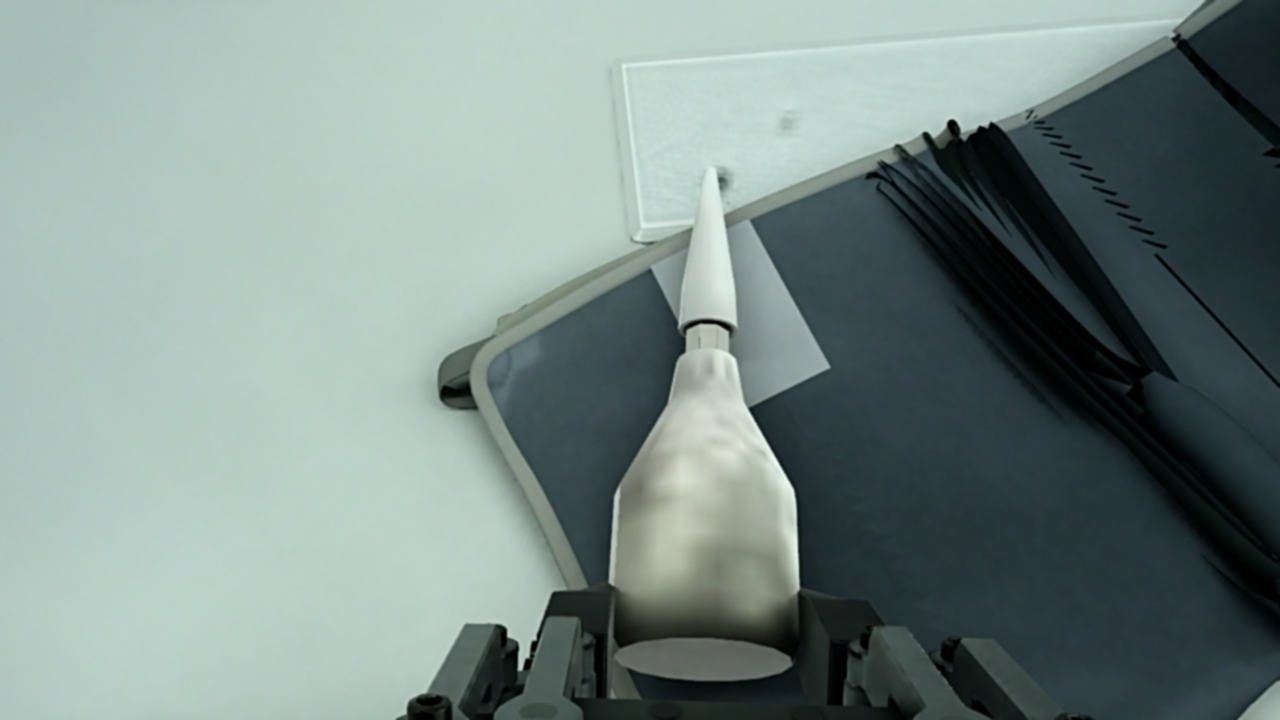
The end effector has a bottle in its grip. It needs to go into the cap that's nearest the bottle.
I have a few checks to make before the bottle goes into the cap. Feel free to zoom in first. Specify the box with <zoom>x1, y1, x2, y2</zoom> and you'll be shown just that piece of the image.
<zoom>650, 280, 860, 490</zoom>
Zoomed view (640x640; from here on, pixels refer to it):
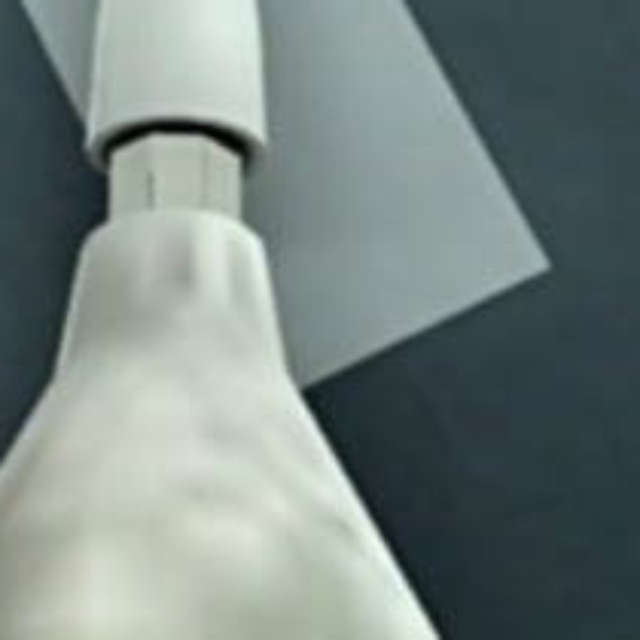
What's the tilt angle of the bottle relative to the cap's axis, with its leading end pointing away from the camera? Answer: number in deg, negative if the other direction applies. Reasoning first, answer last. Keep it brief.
If it were straight, the bottle would be seen about 65° from end-on
It's seen about 58° from end-on
Its back end leans 65 - 58 = 7° towards the camera, so its leading end points away from the camera
Answer: 7
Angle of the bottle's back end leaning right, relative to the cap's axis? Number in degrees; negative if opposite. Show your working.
Leading end at (174, 168)
30 mm back along its center line: (170, 477)
If it were straight, that would be at (169, 496)
The difference has a component of 0.4 px right
At about 12.11 px/mm, that's 0.4 / 12.11 = 0.0 mm
Its back end leans asin(0.0 / 30) = 0° that way
Answer: 0
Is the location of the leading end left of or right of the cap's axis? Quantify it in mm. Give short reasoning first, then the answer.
Leading end at (174, 168), cap at (176, 154)
Gap along the axis ≈ 1.4 mm
Pushed straight in, it lands at (174, 154)
Its miss has a component of 1.3 px left
Scale that way ≈ 11.44 px/mm
Offset = 1.3 / 11.44 = 0.1 mm
Answer: left, 0.1 mm
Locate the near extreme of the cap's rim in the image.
(176, 121)
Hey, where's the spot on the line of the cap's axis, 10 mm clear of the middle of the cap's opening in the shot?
(174, 259)
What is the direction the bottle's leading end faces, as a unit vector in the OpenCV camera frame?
[0.05, -0.86, 0.51]
